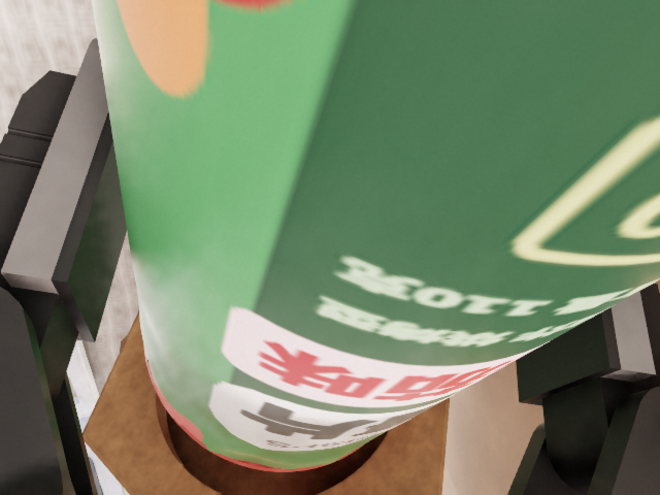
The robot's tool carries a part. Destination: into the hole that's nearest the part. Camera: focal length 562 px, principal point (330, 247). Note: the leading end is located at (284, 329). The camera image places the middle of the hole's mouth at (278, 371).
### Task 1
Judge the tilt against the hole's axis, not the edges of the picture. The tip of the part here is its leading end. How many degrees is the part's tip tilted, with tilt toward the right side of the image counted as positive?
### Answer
-13°

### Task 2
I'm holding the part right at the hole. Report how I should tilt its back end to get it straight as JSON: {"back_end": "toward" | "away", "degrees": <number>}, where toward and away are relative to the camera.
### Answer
{"back_end": "away", "degrees": 13}

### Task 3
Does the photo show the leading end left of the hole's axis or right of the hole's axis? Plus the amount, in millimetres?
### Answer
right, 4 mm

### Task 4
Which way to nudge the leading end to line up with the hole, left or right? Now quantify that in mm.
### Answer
left, 4 mm
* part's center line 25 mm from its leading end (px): (303, 290)
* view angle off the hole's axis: 25°
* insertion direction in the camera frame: [0.05, 0.59, 0.80]
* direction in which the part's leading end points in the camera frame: [-0.24, 0.46, 0.86]
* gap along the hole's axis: 22 mm
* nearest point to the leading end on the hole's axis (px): (267, 334)
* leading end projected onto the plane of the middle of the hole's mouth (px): (293, 367)
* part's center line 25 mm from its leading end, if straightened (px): (270, 274)
